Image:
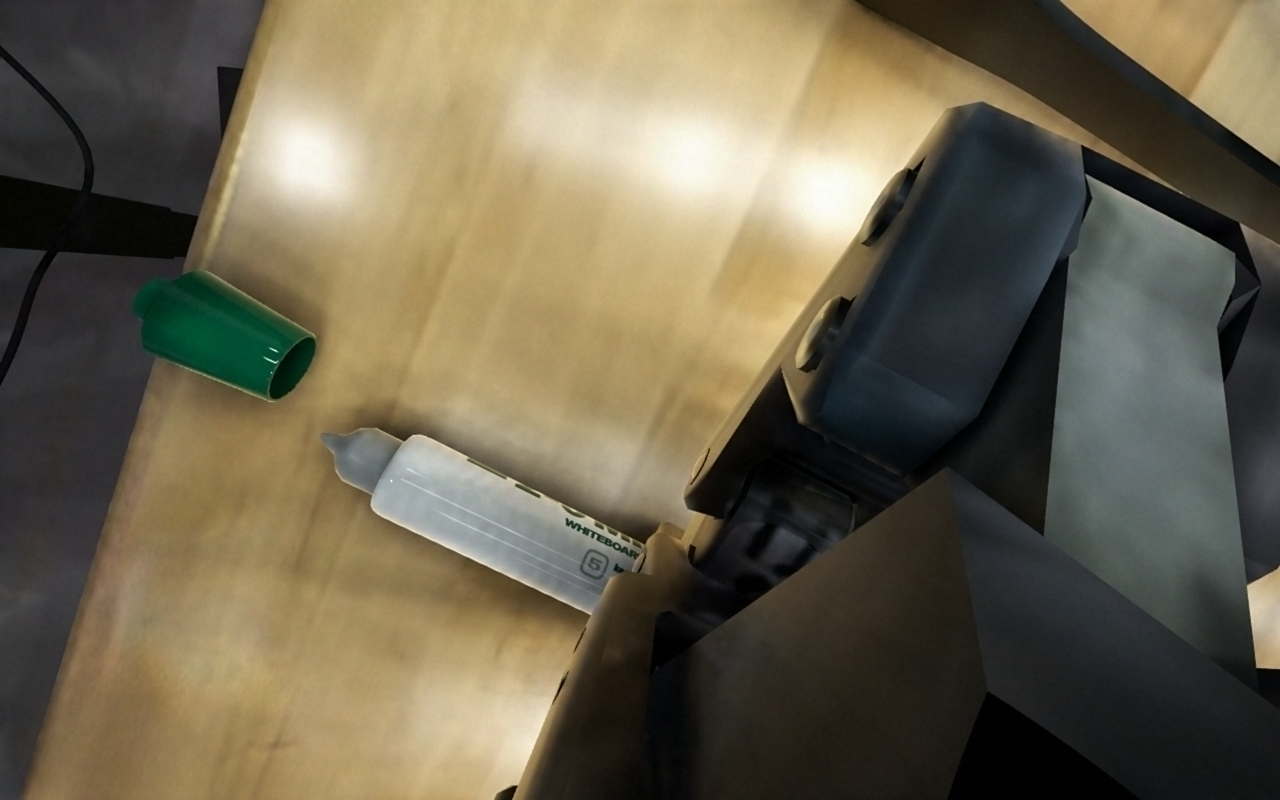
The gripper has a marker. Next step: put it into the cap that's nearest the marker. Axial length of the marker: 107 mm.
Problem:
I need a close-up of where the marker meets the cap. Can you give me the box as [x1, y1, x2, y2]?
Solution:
[60, 180, 520, 640]
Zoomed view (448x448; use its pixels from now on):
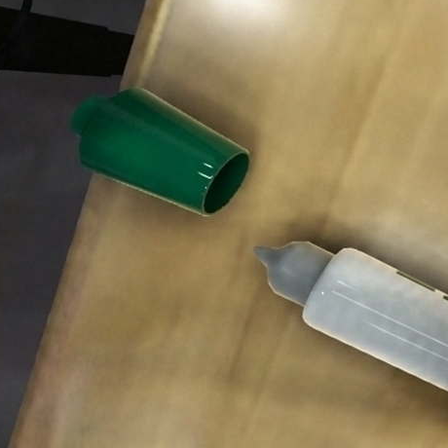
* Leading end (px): (254, 248)
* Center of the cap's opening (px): (227, 183)
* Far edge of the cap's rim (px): (237, 189)
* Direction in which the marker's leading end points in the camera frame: [-0.87, -0.47, -0.15]
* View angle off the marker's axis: 74 deg
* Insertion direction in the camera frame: [-0.87, -0.47, -0.17]
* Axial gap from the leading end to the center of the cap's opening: 10.3 mm
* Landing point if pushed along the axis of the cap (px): (204, 224)
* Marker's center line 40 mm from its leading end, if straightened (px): (434, 334)
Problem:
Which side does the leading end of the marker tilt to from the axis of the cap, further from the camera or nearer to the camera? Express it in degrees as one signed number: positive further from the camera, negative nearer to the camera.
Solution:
1
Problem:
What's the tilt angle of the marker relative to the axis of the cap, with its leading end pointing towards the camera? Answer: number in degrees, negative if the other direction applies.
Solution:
-1
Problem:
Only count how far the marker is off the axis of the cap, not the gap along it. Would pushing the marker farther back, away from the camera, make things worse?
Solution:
Yes
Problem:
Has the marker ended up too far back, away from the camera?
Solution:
Yes
